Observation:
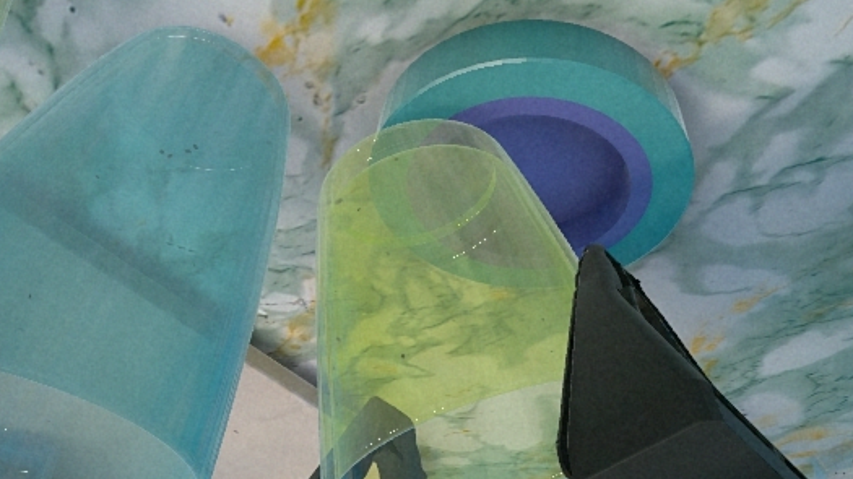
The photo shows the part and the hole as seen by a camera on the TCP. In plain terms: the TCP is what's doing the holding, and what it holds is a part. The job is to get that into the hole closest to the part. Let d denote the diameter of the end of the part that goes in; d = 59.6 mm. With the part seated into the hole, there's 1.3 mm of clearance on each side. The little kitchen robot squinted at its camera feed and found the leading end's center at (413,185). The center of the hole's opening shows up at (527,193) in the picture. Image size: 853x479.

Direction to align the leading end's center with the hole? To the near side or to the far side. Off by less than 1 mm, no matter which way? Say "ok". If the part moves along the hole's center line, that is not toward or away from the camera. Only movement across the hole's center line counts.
far side
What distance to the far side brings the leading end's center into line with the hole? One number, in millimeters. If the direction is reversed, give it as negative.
+9.2
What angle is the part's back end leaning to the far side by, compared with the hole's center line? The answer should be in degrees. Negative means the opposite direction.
+5
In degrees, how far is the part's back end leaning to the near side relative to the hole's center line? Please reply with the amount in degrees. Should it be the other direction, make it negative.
-5
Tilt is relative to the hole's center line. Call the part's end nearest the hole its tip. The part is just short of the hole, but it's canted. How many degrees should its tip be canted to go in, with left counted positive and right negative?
-20°
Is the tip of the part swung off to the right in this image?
No.
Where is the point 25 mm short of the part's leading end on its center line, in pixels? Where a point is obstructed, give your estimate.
(435,255)
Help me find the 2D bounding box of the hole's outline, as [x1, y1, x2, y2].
[427, 114, 630, 257]
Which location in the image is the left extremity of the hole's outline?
(426,186)
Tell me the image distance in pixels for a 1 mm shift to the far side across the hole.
2.3
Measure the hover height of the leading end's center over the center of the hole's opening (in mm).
9.3
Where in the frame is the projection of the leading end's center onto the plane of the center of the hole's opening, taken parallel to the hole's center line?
(417,163)
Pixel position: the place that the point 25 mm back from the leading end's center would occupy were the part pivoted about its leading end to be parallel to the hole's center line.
(402,252)
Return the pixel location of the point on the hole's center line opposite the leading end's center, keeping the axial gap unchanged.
(527,215)
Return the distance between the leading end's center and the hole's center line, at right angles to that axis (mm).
35.2
